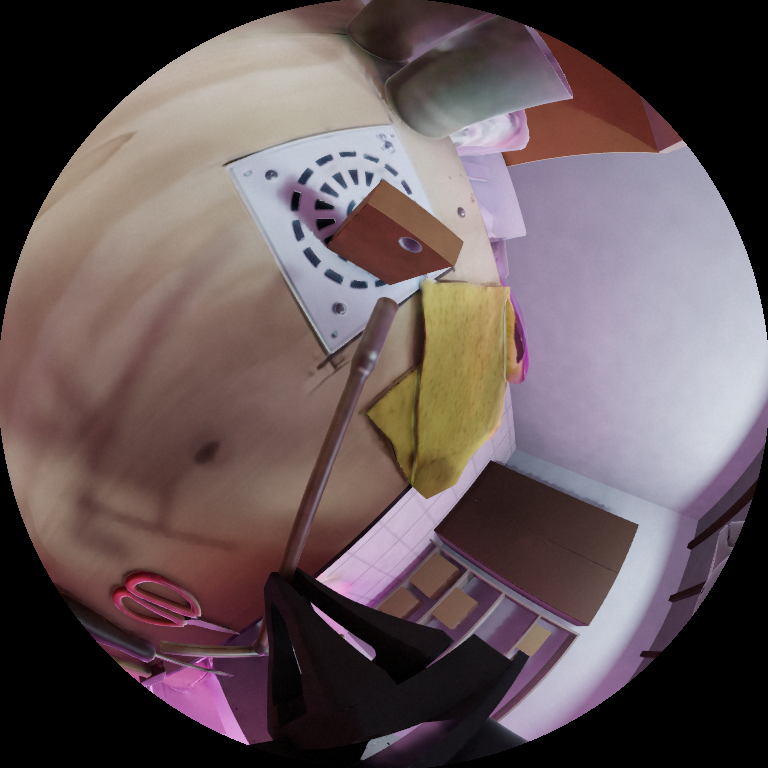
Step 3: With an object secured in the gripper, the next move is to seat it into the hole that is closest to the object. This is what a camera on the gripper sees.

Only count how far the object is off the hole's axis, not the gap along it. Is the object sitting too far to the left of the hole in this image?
No

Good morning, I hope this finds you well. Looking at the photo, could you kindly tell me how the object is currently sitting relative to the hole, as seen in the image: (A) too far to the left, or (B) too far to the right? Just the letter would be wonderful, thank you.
B

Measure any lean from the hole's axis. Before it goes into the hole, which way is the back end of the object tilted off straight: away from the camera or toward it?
The back end is tilted 10° toward the camera.

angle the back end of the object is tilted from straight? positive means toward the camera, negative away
+10°
